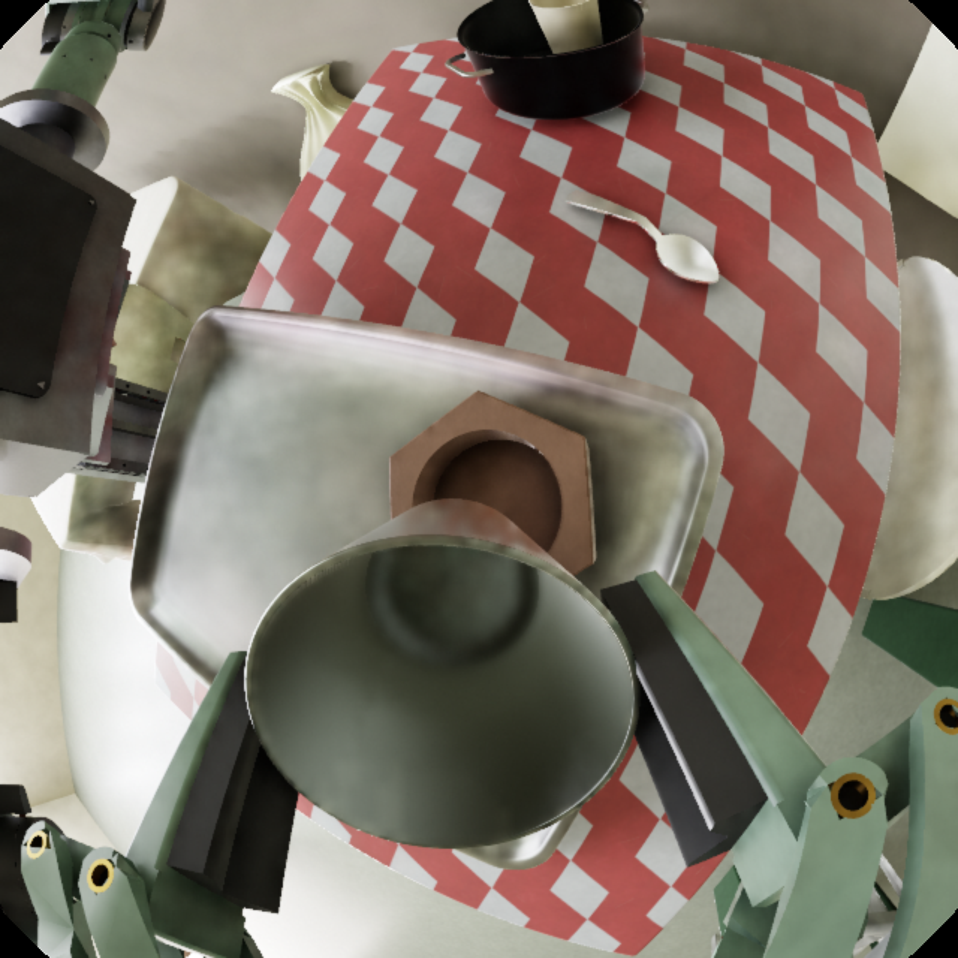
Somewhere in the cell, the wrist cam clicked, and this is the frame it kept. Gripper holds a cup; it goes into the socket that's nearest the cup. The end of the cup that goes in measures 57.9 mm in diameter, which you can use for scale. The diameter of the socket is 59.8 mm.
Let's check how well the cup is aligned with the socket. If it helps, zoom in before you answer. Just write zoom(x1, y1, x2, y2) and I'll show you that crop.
zoom(210, 418, 750, 958)
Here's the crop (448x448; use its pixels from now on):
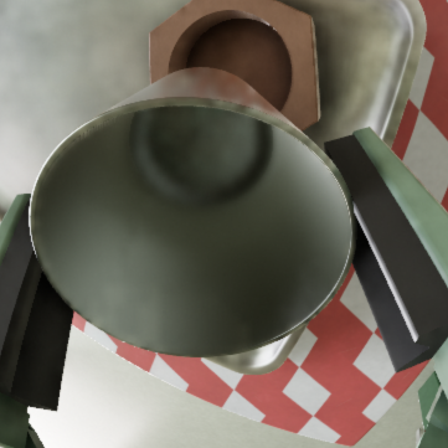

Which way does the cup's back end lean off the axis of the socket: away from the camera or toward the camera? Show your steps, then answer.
Leading end at [201, 136]
50 mm back along its center line: [195, 201]
If it were straight, that would be at [134, 157]
The difference has a component of 49.0 px toward the camera
At about 3.45 px/mm, that's 49.0 / 3.45 = 14.2 mm
Its back end leans asin(14.2 / 50) = 16° that way, so its leading end points away from the camera
=> toward

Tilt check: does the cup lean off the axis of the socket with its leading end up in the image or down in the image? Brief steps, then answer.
Leading end at [201, 136]
50 mm back along its center line: [195, 201]
If it were straight, that would be at [134, 157]
The difference has a component of 47.3 px down in the image
At about 3.75 px/mm, that's 47.3 / 3.75 = 12.6 mm
Its back end leans asin(12.6 / 50) = 15° that way, so its leading end points up in the image
=> up

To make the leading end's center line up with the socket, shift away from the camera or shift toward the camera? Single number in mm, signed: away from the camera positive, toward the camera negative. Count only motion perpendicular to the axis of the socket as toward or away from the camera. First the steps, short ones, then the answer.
Leading end at [201, 136], socket at [226, 74]
Gap along the axis ≈ 29.2 mm
Pushed straight in, it lands at [224, 128]
Its miss has a component of 8.7 px away from the camera
Scale that way ≈ 2.09 px/mm
Offset = 8.7 / 2.09 = 4.2 mm
=> -4.2

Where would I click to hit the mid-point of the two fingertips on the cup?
[192, 180]

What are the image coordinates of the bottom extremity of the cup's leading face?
[209, 197]

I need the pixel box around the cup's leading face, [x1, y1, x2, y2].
[132, 66, 271, 197]

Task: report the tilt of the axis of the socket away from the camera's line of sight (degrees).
17°

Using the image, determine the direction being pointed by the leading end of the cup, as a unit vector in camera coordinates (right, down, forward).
[-0.02, -0.12, 0.99]

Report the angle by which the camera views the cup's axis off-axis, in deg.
20°

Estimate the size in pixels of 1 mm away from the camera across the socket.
2.1
